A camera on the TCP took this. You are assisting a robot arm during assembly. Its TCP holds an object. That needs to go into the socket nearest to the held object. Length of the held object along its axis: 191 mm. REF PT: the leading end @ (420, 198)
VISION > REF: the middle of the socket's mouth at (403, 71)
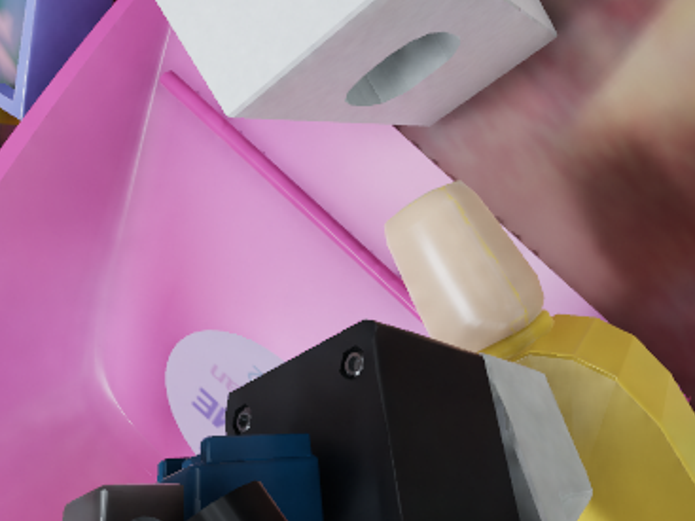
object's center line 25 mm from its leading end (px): (478, 295)
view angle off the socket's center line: 72 degrees
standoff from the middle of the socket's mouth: 26.8 mm
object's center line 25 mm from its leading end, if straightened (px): (477, 296)
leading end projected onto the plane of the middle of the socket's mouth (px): (357, 90)
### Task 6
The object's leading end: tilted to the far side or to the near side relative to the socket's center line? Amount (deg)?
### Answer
near side, 1 degree
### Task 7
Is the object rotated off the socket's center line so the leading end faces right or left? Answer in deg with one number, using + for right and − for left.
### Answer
-1
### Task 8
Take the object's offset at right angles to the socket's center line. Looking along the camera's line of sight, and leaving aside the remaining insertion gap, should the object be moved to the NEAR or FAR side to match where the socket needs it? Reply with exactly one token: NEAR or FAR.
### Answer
FAR
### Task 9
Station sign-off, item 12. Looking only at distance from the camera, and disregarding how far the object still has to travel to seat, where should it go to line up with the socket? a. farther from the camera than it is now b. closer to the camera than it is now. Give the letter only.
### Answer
a
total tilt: 1 degree
